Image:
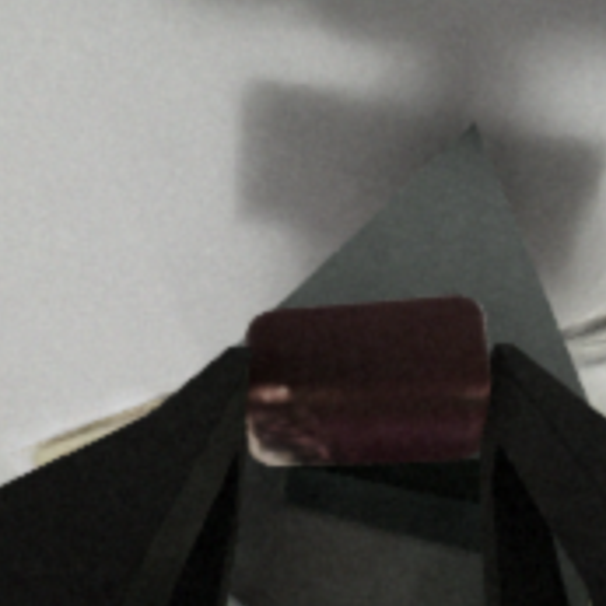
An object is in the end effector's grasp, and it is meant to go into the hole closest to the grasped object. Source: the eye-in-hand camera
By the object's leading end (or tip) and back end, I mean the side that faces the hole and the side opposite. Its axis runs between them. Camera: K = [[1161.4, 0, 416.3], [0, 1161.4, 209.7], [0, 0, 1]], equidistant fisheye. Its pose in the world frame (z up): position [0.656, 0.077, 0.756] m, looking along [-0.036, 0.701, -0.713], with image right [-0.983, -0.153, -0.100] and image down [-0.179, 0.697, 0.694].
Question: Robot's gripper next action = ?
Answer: Tilt the object's back end 9° to the right and 10° further from the camera, pivoting on its leading end. Turn it 13° clockwise, as seen from its back end. Move the object 6.7 mm to the right and 1.0 mm nearer to the camera. Then slide it straight in.
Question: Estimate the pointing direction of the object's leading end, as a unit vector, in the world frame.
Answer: [-0.16, 0.97, -0.15]
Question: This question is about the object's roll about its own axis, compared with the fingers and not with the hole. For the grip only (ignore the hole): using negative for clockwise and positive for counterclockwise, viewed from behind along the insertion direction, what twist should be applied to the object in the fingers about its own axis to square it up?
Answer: -4°
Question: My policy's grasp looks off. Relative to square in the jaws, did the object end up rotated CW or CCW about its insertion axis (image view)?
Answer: CCW
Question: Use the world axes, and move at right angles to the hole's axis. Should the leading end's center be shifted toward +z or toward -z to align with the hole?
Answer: +z
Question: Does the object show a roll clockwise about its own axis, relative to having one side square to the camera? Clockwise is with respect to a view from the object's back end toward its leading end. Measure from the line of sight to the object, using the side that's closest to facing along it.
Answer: Yes
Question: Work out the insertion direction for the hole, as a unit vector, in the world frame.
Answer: [0.00, 1.00, 0.00]
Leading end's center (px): (364, 423)
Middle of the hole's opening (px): (397, 487)
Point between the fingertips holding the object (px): (369, 385)
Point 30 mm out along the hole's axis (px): (429, 368)
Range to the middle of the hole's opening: 17.6 cm
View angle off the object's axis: 27°
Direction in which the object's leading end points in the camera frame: [0.03, 0.60, 0.80]
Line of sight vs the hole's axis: 32°
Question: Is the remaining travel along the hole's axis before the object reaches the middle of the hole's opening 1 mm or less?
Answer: No
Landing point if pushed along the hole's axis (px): (354, 470)
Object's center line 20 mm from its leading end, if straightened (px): (383, 337)
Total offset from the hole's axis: 6.8 mm
